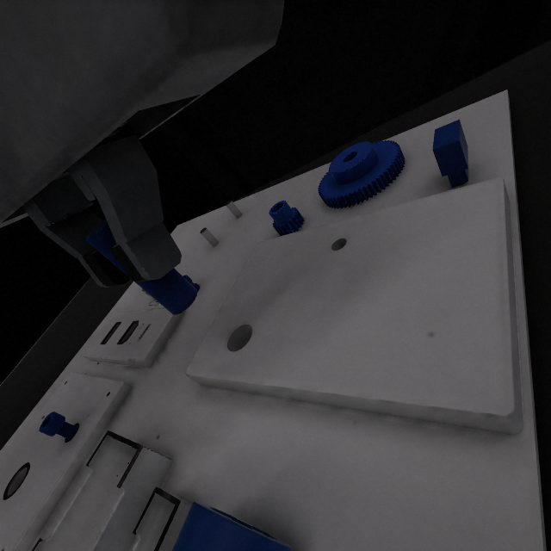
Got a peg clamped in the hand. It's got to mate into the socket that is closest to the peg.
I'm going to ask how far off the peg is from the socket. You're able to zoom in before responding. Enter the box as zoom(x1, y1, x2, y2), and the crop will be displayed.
zoom(10, 160, 260, 410)
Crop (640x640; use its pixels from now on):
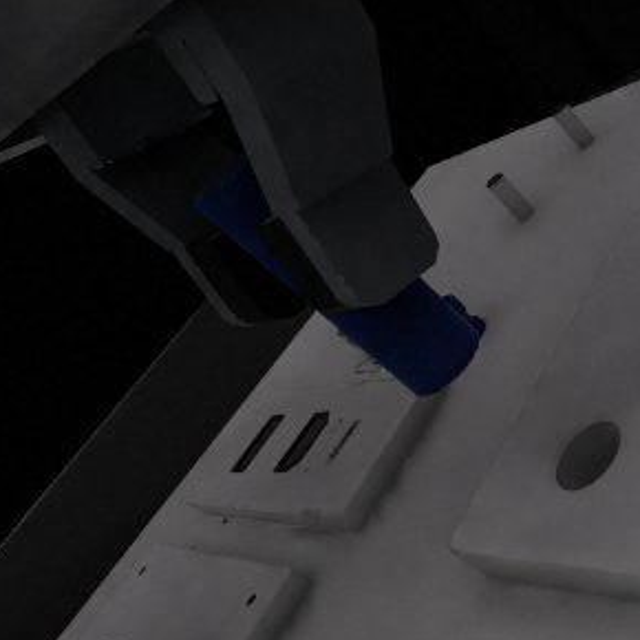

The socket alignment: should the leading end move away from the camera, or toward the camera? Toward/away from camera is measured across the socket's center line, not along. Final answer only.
Toward

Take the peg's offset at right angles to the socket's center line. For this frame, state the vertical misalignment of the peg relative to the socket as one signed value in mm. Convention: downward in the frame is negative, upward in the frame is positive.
-5 mm

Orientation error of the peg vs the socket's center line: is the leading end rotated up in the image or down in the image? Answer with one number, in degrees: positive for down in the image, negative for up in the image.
1

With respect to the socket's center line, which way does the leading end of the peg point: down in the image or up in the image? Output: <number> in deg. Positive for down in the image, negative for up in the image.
1
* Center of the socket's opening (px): [587, 454]
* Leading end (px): [447, 363]
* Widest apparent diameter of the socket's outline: 83 px
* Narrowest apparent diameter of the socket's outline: 45 px
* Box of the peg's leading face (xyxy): [414, 331, 481, 398]
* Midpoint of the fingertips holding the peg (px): [340, 303]
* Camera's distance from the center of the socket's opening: 17.8 cm
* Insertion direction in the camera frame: [0.56, 0.65, 0.51]
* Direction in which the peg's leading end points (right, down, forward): [0.54, 0.67, 0.51]
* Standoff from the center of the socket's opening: 35 mm
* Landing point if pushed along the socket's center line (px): [565, 464]
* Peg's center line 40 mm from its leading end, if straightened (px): [275, 215]
